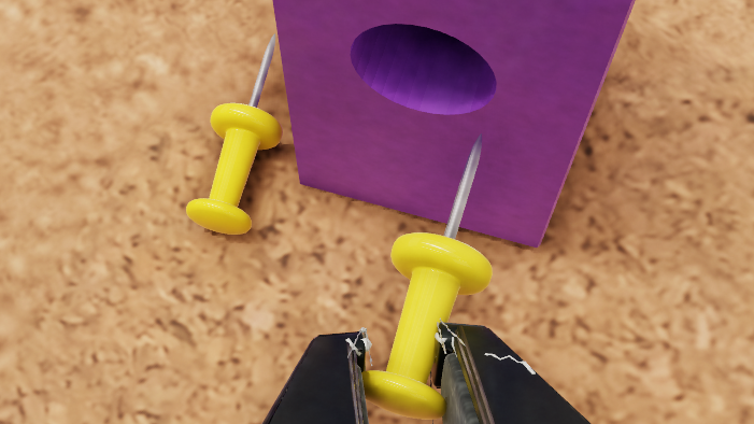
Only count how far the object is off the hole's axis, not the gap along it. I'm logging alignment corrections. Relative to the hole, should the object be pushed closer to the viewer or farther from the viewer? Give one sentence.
It should be pushed closer to the viewer.

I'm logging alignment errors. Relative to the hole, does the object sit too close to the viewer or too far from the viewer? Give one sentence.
It sits too far from the viewer.

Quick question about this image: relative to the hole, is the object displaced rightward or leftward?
It's displaced rightward.
